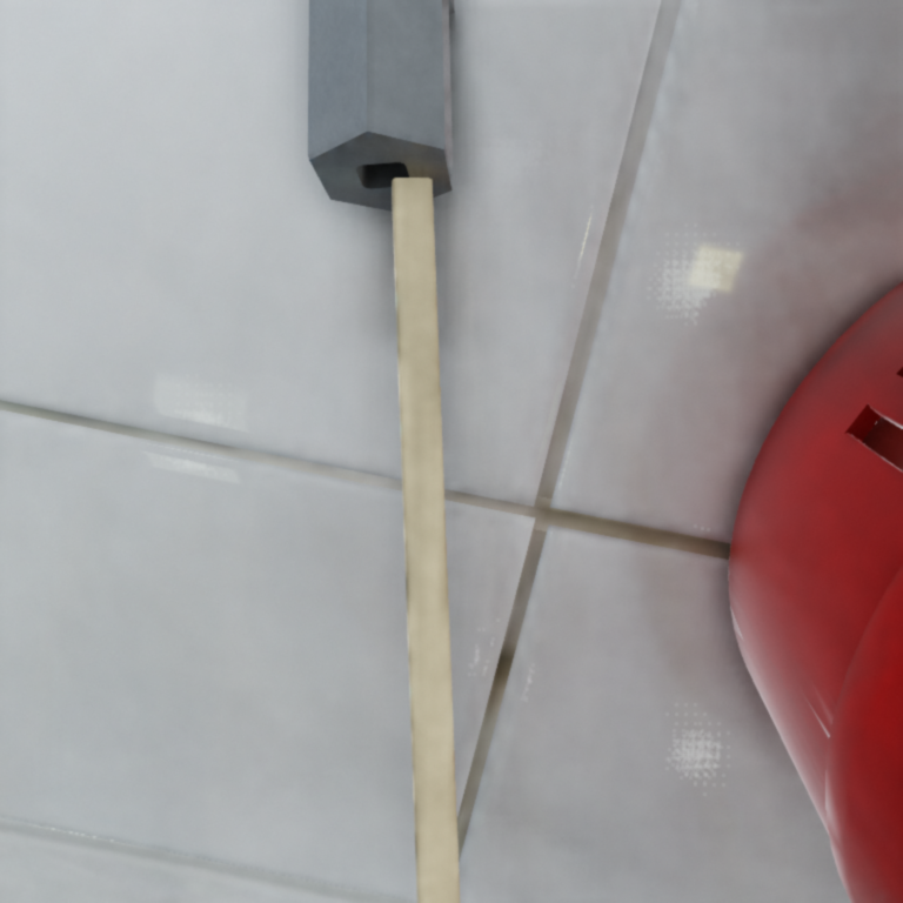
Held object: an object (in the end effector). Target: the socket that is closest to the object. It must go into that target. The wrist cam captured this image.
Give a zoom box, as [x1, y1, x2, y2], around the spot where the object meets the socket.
[240, 140, 570, 470]
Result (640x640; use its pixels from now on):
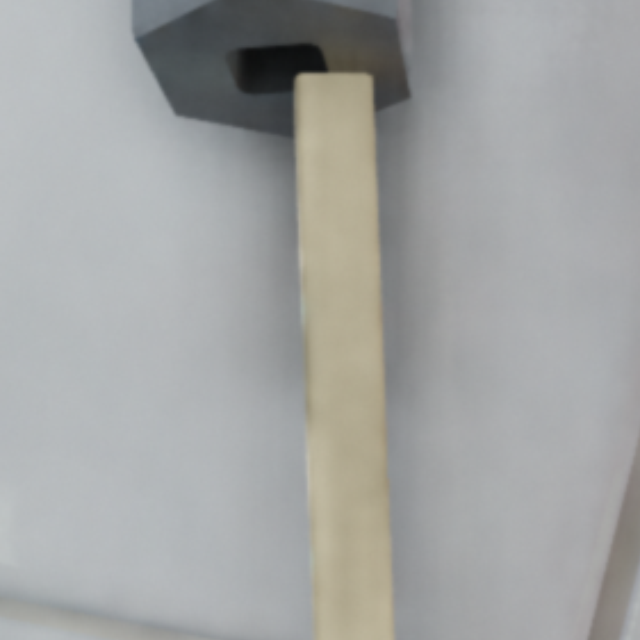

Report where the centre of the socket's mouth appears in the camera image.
[278, 69]

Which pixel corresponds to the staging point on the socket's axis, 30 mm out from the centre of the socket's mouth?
[283, 581]

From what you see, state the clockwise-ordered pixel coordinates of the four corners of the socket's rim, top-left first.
[221, 50], [319, 42], [333, 88], [240, 95]

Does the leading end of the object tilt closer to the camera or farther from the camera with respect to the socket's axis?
closer

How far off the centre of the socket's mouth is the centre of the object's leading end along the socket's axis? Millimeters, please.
1 mm

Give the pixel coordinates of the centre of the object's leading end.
[332, 85]

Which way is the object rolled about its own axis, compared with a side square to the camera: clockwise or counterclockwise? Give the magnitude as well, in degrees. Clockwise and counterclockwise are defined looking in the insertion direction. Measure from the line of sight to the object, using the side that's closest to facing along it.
clockwise, 5 deg

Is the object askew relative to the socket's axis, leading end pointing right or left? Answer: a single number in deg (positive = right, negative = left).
-1

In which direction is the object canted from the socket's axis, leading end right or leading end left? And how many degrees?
left, 1 deg

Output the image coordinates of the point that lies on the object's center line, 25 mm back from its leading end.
[348, 520]

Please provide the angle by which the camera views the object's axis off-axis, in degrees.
69 deg

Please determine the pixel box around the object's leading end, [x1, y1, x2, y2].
[292, 72, 374, 98]

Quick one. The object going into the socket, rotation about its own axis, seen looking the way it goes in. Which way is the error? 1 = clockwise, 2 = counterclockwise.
1

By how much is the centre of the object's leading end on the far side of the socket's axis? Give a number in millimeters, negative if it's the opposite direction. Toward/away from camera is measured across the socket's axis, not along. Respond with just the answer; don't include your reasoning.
0

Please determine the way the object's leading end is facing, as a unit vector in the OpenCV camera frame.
[-0.04, -1.00, 0.00]
